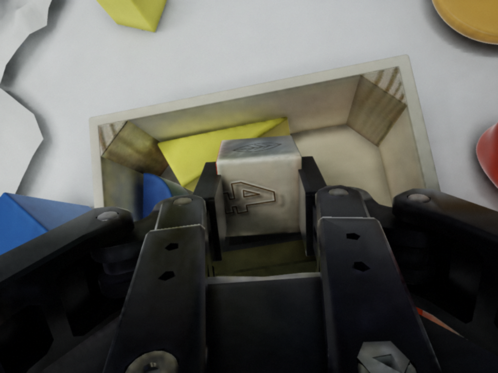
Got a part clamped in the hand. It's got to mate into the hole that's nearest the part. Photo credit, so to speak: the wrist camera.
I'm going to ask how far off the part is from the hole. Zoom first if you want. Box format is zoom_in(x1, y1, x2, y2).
zoom_in(160, 90, 350, 280)
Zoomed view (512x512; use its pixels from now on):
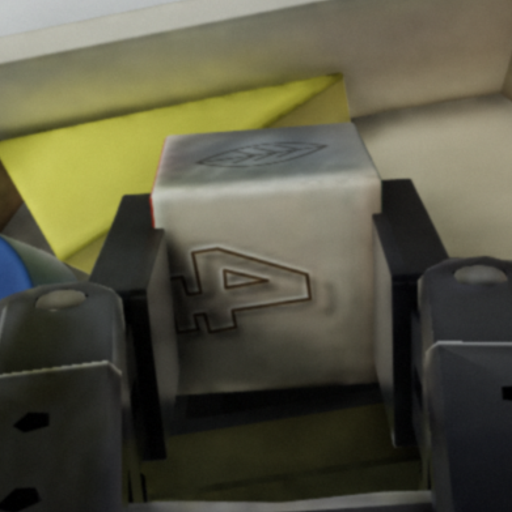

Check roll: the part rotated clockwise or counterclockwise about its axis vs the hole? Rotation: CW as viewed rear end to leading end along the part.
Counterclockwise

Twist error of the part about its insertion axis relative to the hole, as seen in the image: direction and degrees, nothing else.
counterclockwise 3.8°

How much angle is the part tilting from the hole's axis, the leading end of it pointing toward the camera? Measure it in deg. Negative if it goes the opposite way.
0.7

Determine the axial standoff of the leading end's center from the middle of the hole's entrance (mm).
2.5 mm

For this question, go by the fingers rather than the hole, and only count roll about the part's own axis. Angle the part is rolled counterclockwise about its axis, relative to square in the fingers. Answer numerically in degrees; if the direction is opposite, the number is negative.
1.3

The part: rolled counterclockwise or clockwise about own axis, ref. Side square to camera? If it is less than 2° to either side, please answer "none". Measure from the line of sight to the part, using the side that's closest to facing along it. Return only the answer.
none

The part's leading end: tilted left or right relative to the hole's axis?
Left

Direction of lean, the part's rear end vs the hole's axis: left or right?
Right

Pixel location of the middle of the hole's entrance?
(296, 345)

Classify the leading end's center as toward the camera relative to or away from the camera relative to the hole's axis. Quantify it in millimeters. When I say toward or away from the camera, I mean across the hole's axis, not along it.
Toward, 2.3 mm

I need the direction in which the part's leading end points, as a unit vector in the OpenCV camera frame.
[0.07, 0.93, 0.37]

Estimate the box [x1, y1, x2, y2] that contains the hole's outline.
[183, 281, 413, 421]

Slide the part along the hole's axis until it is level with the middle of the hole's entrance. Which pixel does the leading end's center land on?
(276, 356)

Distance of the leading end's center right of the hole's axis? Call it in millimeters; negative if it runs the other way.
-3.3

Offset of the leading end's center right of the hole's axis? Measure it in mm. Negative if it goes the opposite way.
-3.3

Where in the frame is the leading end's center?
(273, 342)

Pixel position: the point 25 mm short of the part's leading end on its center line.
(263, 185)
